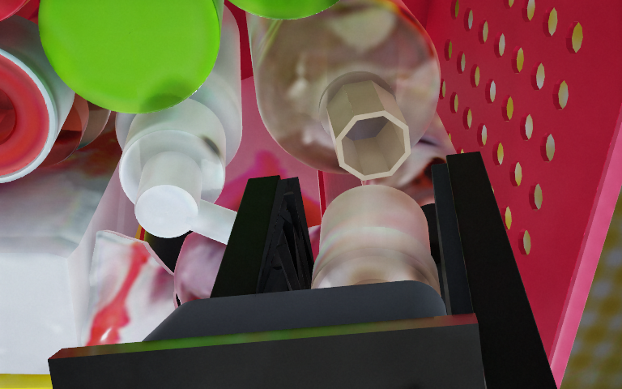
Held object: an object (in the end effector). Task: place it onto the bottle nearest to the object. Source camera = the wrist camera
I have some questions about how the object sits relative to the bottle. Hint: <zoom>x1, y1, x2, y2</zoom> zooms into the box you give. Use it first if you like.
<zoom>220, 70, 500, 350</zoom>
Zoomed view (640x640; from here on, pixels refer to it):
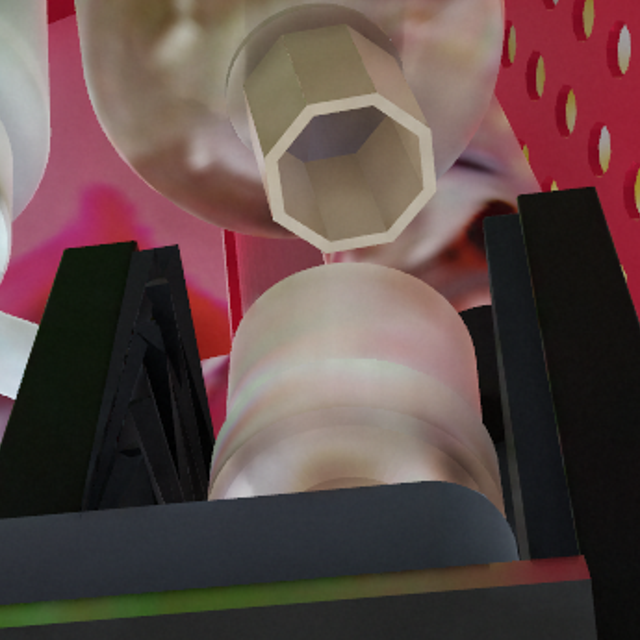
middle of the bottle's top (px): [351, 176]
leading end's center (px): [352, 369]
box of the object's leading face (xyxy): [230, 262, 475, 468]
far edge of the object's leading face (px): [385, 466]
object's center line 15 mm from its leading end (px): [348, 460]
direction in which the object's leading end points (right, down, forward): [0.10, -0.49, 0.86]
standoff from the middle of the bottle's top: 31.9 mm
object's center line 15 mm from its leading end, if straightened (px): [380, 459]
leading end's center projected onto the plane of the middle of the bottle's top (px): [305, 218]
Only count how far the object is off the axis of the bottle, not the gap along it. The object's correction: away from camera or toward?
Toward the camera.
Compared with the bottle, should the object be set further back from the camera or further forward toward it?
Further forward
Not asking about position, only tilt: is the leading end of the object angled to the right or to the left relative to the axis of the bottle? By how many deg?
right, 10.3 degrees
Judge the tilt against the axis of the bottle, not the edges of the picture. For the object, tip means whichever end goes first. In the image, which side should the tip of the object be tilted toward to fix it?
Left
